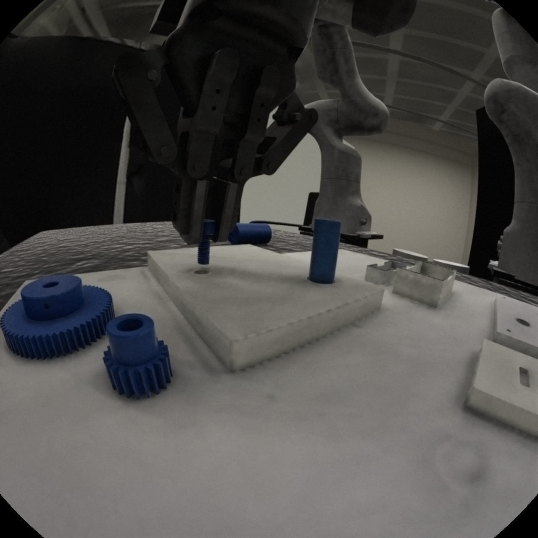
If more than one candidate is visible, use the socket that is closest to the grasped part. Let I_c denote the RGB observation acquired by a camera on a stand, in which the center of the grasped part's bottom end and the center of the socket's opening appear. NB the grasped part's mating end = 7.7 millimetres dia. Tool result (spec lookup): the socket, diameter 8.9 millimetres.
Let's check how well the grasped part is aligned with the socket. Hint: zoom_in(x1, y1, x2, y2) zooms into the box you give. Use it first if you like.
zoom_in(160, 200, 260, 300)
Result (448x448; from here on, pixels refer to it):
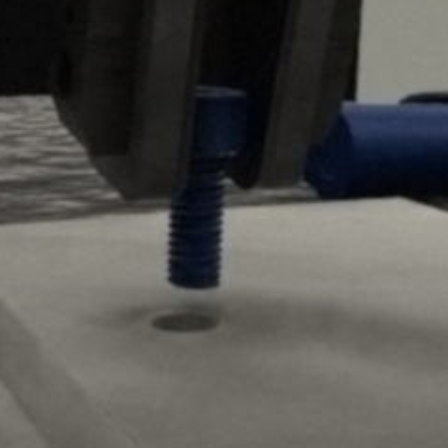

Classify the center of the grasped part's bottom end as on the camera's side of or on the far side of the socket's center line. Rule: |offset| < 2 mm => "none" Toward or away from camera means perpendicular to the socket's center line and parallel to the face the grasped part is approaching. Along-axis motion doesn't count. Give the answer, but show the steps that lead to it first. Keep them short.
Bottom at x=193, y=283, socket at x=184, y=321
Gap along the axis ≈ 3.4 mm
Pushed straight in, it lands at x=193, y=307
Its miss has a component of 14.6 px away from the camera
Scale that way ≈ 2.0 px/mm
Offset = 14.6 / 2.0 = 7.3 mm
Answer: far side

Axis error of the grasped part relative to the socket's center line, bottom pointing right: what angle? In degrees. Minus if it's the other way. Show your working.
Bottom at x=193, y=283
20 mm back along its center line: x=199, y=139
If it were straight, that would be at x=195, y=138
The difference has a component of 3.7 px right
At about 7.36 px/mm, that's 3.7 / 7.36 = 0.5 mm
Its back end leans asin(0.5 / 20) = 1° that way, so its bottom points left
Answer: -1
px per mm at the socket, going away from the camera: 2.1
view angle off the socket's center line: 74°
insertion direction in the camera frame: [-0.07, 0.96, 0.26]
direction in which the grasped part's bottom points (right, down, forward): [-0.10, 0.96, 0.27]
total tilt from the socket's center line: 2°
